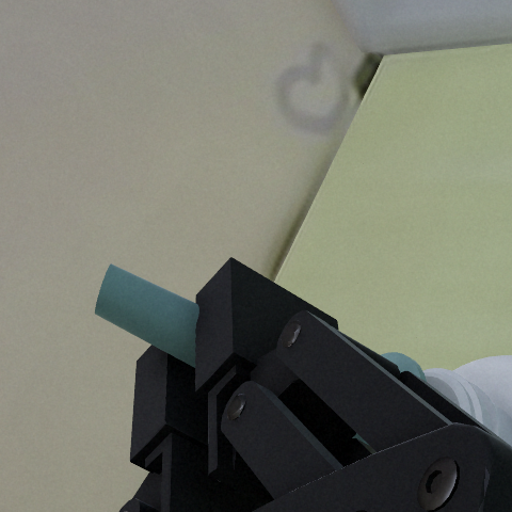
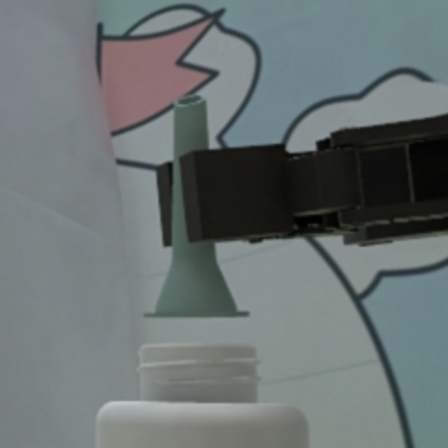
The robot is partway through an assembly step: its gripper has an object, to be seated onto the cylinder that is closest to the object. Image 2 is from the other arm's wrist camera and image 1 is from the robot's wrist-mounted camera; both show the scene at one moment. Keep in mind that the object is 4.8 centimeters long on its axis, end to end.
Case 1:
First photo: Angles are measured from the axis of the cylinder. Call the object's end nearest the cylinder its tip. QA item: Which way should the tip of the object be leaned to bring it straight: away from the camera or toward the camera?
The tip should be leaned 4° away from the camera.
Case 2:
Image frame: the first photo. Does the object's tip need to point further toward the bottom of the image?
Yes
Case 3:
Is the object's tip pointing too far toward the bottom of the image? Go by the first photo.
No
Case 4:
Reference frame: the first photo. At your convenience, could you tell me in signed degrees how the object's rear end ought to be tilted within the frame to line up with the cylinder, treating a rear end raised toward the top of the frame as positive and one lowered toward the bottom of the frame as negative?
+4°
